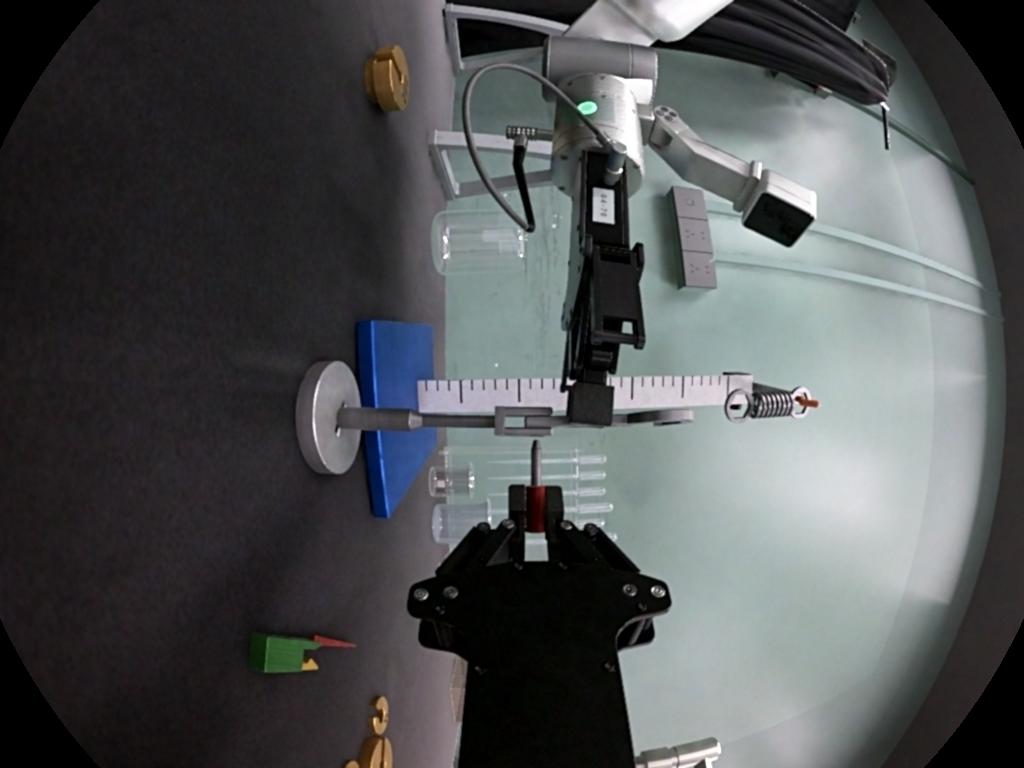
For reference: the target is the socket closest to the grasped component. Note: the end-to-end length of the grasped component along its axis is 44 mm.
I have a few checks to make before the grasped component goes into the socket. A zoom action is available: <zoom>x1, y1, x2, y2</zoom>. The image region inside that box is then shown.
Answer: <zoom>480, 410, 580, 510</zoom>
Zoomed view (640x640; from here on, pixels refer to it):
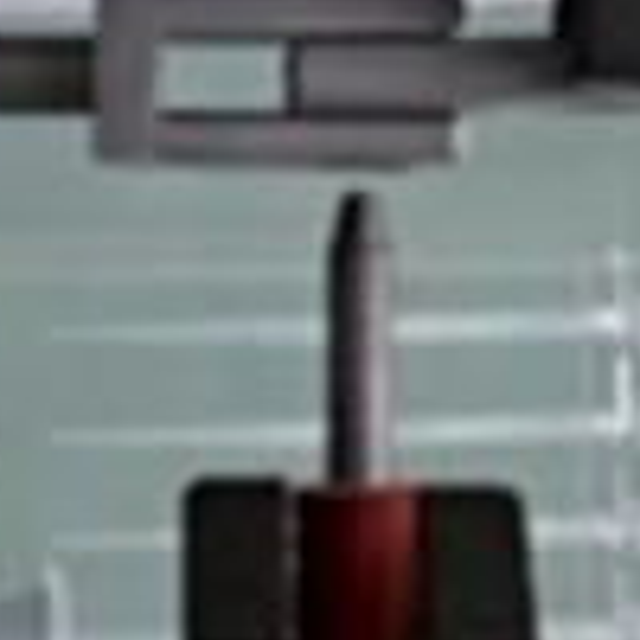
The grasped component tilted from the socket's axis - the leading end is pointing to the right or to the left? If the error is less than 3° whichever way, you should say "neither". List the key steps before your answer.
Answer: Leading end at (359, 191)
30 mm back along its center line: (356, 596)
If it were straight, that would be at (355, 596)
The difference has a component of 1.1 px to the right
At about 13.67 px/mm, that's 1.1 / 13.67 = 0.1 mm
Its back end leans asin(0.1 / 30) = 0° that way
So: neither
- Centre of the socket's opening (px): (362, 166)
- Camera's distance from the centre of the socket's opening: 17.8 cm
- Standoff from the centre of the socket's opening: 1.5 mm
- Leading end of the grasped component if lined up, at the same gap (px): (362, 187)
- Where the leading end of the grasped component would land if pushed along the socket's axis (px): (359, 171)
